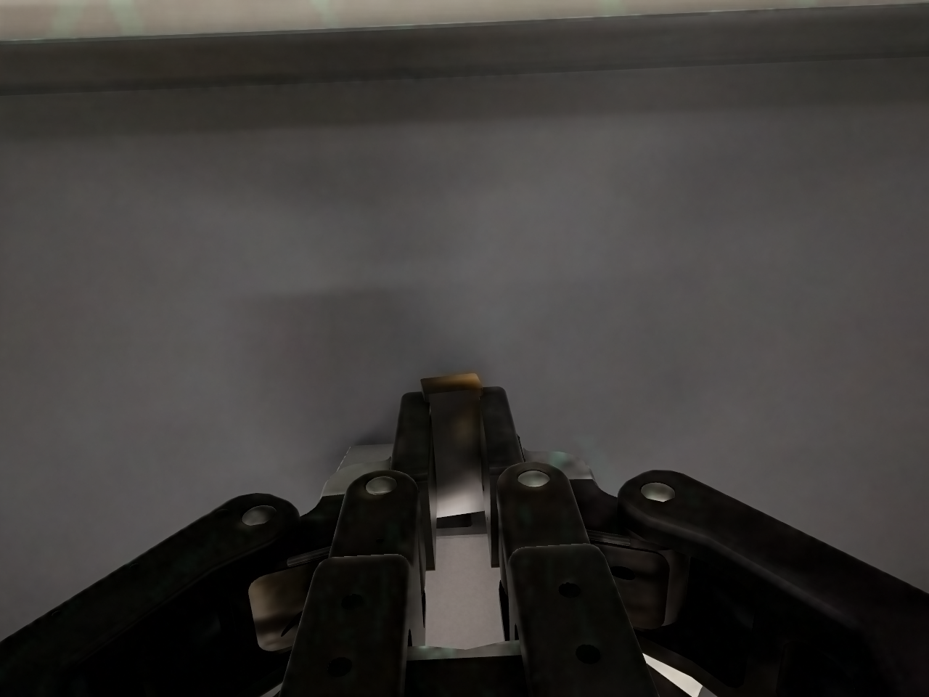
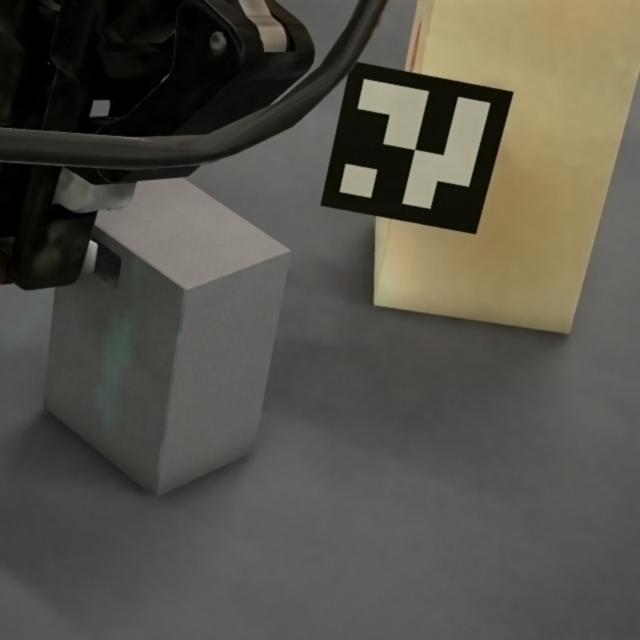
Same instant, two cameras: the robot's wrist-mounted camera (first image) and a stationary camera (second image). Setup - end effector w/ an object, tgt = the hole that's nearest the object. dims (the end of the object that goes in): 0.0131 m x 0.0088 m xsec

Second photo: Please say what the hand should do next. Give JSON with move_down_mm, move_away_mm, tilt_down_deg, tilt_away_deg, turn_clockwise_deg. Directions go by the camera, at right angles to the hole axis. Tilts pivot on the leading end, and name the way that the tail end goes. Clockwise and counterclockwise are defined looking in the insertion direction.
{"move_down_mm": 4.7, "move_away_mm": -1.6, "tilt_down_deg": 9, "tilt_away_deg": 7, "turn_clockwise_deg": 10}
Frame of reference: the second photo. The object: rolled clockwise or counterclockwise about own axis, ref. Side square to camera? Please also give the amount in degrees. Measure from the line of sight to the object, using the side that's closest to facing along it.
Clockwise, 23.0 degrees
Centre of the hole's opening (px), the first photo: (441, 518)
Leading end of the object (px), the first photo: (457, 503)
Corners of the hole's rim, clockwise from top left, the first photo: (412, 510), (471, 507), (472, 526), (408, 530)
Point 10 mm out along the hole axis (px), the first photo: (438, 479)
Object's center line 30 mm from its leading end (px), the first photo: (451, 390)
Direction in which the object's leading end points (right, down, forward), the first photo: [0.04, 0.94, 0.35]
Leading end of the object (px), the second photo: (80, 251)
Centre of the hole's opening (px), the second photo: (102, 261)
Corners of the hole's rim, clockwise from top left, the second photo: (86, 232), (121, 257), (117, 291), (83, 265)
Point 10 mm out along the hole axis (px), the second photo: (74, 271)
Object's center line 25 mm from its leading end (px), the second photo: (10, 260)
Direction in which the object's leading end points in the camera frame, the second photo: [0.66, -0.12, 0.74]
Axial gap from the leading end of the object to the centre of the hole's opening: 4.7 mm
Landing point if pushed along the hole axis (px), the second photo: (93, 246)
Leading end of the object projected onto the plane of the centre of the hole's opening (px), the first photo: (458, 522)
